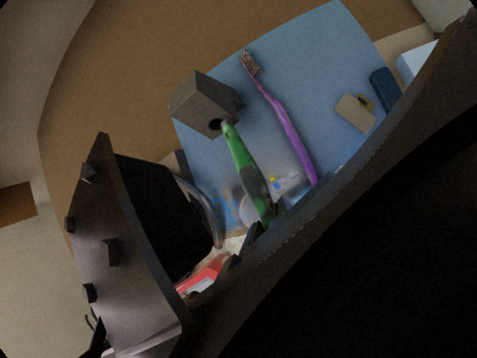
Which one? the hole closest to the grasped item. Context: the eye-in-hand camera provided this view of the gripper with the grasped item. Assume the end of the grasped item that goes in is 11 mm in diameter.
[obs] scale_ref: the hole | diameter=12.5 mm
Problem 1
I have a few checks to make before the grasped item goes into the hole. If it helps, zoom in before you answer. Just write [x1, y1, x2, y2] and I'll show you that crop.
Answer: [180, 100, 280, 200]
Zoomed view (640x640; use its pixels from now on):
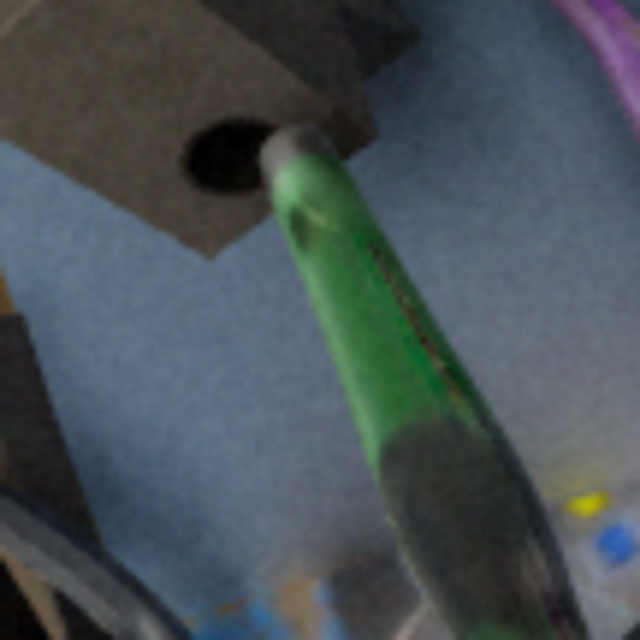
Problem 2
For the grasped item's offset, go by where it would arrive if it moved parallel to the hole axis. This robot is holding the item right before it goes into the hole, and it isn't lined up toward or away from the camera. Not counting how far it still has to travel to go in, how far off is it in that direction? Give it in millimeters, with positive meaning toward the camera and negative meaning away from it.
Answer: +2 mm
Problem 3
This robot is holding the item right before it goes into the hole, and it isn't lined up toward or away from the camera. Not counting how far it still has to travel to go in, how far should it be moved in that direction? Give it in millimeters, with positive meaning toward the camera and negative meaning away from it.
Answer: -2 mm
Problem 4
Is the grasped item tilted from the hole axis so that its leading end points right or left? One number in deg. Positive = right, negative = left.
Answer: -9
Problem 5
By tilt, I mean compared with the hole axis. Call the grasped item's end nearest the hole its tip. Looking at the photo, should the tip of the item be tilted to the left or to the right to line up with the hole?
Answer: To the right.
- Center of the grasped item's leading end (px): (291, 147)
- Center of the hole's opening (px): (235, 157)
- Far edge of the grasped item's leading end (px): (296, 174)
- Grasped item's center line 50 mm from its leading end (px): (435, 443)
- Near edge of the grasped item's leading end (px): (285, 120)
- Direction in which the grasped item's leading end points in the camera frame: [-0.34, -0.78, 0.52]
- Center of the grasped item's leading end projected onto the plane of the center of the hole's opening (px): (288, 134)
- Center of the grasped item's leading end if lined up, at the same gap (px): (237, 170)
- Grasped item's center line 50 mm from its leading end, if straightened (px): (368, 475)
